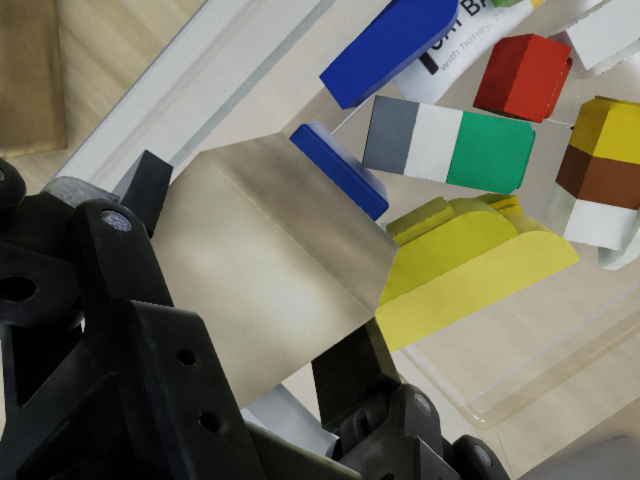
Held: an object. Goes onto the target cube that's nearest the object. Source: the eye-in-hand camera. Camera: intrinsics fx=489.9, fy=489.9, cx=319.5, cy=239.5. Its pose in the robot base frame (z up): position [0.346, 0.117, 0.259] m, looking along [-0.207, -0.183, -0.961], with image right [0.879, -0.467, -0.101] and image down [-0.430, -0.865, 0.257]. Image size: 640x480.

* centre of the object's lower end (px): (281, 240)
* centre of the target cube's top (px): (306, 208)
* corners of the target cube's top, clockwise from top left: (303, 122), (390, 206), (309, 286), (225, 209)
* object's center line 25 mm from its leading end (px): (253, 268)
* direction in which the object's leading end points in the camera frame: [0.25, -0.32, 0.91]
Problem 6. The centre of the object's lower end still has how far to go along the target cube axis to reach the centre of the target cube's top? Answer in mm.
Hard to tell when looking along the axis: probably 41 to 63 mm. A side view would help.
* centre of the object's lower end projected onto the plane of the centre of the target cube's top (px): (302, 210)
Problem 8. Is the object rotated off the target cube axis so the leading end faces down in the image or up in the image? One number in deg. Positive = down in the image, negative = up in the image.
-4
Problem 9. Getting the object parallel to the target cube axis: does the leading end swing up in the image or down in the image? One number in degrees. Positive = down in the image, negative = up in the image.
4
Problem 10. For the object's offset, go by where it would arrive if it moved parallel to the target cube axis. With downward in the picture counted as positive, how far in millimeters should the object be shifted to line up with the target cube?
-1 mm
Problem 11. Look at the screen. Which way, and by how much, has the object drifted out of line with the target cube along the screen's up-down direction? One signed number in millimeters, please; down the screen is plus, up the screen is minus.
+1 mm
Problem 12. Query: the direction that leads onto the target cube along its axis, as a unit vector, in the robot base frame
[0.00, 0.00, -1.00]
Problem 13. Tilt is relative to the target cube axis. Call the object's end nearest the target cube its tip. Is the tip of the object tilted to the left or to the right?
The tip is tilted to the right.
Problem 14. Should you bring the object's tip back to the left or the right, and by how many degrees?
The left, 9°
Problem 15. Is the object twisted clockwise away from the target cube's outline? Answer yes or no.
Yes
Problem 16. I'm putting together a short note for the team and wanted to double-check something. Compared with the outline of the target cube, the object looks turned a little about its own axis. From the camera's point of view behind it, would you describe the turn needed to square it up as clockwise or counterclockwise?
Counterclockwise
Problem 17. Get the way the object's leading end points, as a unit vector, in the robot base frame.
[0.17, -0.01, -0.98]
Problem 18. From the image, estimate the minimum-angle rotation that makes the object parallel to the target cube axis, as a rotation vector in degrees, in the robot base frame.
[0, 10, 0]
